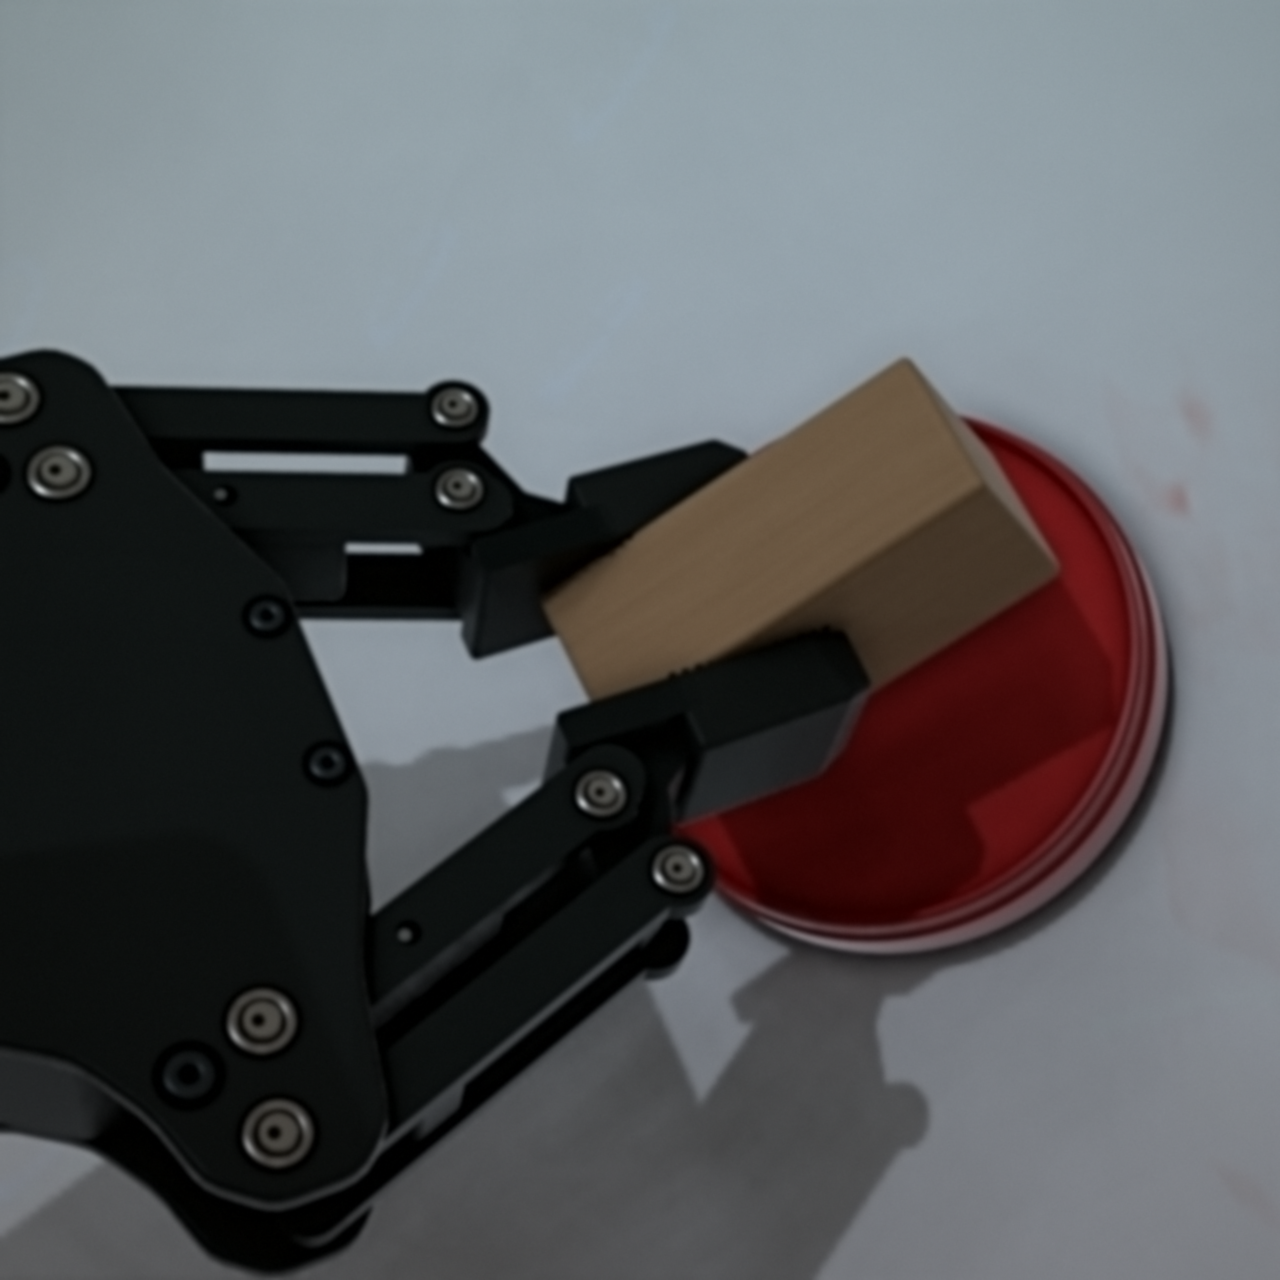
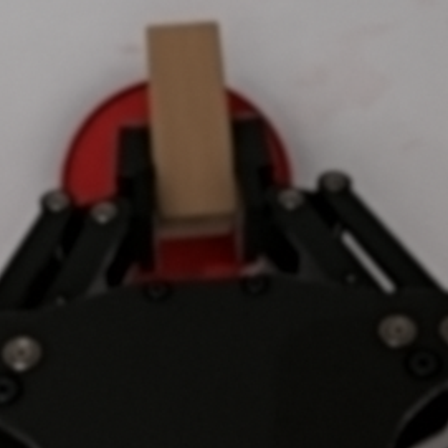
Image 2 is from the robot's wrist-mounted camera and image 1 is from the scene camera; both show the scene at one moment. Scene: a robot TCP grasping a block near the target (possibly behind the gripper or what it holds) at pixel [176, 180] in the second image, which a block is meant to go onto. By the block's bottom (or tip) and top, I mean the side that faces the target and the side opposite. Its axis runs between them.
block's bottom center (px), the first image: (851, 623)
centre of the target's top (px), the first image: (870, 660)
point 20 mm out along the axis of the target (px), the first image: (819, 609)
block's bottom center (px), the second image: (188, 149)
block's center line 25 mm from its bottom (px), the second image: (189, 120)
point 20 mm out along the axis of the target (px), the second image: (175, 159)
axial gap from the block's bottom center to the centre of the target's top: 20 mm
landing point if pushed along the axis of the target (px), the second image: (187, 171)
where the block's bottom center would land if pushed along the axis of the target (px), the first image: (901, 673)
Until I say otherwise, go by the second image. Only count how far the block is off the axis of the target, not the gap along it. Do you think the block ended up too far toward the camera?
No
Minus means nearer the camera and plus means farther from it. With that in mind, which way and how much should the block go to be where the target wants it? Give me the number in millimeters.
-3 mm
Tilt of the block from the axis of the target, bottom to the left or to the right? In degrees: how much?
0 deg
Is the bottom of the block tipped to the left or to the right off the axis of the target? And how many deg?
0 deg
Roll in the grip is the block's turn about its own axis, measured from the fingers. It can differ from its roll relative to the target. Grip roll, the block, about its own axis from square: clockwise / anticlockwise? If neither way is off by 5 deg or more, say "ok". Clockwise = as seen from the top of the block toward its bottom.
ok
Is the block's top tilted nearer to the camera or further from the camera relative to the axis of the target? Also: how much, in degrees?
nearer, 3 deg
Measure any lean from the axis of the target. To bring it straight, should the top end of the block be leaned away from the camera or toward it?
Lean it 3 degrees away from the camera.
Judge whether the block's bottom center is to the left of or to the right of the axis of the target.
right
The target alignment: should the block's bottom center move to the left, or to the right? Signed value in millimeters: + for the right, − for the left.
-3
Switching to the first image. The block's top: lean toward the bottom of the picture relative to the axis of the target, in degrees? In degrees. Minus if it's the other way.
+1
